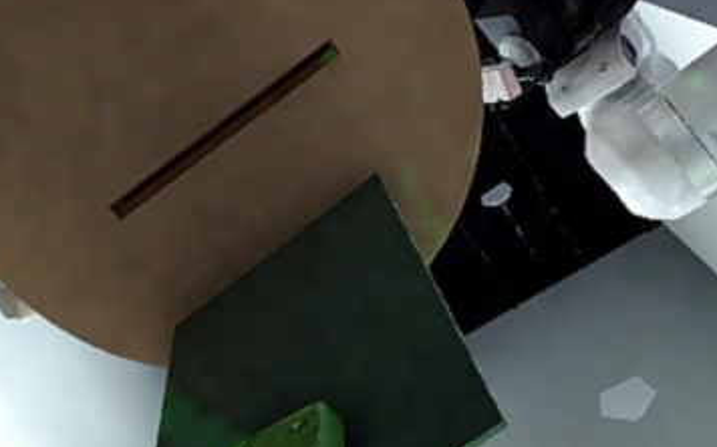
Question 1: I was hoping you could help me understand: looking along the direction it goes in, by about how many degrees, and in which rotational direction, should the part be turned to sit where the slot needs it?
3.0° clockwise

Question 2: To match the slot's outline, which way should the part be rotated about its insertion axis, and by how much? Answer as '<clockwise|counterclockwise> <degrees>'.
clockwise 3.0

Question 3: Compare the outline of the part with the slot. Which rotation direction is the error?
Counterclockwise

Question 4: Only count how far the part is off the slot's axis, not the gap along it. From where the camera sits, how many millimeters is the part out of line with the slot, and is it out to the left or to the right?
4.7 mm, to the right

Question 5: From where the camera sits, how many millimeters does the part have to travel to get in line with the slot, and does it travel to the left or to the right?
4.7 mm, to the left

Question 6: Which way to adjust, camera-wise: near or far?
Near.

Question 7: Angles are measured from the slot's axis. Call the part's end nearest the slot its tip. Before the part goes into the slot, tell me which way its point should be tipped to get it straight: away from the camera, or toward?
Away

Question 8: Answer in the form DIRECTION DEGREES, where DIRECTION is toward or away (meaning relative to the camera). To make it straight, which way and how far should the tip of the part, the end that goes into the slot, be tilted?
away 3.0

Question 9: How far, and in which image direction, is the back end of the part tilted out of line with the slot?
4.8° to the left
